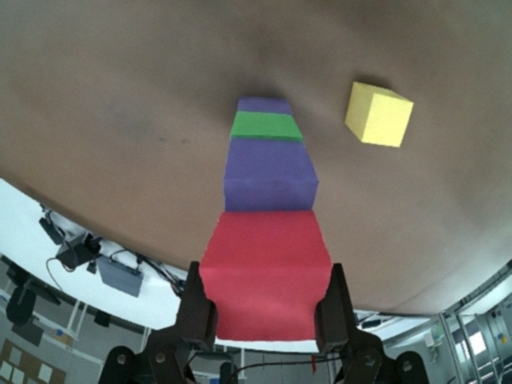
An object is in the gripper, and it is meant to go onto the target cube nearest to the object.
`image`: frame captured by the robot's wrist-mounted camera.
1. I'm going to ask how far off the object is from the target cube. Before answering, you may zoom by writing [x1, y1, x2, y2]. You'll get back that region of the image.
[170, 150, 390, 370]
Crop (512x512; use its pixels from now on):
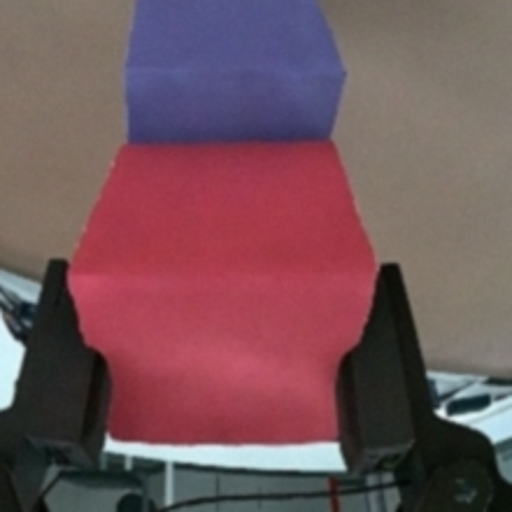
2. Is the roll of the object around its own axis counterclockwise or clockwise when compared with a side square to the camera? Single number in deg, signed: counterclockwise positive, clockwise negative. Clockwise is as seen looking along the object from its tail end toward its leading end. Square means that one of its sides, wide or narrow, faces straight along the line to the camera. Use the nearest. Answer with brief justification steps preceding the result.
Across its leading end, its midline runs from (130, 225) to (325, 224)
Square to the camera, that would run from (130, 222) to (325, 226)
So it's rolled about 2° counterclockwise
So: 2
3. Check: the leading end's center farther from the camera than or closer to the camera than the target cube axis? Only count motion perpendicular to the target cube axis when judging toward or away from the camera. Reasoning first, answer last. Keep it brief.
Leading end at (227, 226), target cube at (228, 153)
Gap along the axis ≈ 10.2 mm
Pushed straight on, it lands at (226, 200)
Its miss has a component of 47.4 px farther from the camera
Scale that way ≈ 2.21 px/mm
Offset = 47.4 / 2.21 = 21.4 mm
So: Farther
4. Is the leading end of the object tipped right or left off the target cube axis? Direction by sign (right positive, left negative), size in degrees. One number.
3
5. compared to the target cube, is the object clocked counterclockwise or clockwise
counterclockwise
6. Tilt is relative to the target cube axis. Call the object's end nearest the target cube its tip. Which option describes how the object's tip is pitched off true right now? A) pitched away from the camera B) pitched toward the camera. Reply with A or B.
A
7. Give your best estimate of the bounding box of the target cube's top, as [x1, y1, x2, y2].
[122, 63, 349, 218]
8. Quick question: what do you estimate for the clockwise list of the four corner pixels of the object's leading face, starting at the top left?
(120, 140), (333, 138), (317, 294), (139, 294)
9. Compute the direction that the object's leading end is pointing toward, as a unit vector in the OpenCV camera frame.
[0.06, -0.38, 0.92]
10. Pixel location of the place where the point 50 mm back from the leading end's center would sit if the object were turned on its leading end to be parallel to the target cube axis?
(236, 380)
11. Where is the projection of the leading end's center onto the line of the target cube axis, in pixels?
(230, 179)
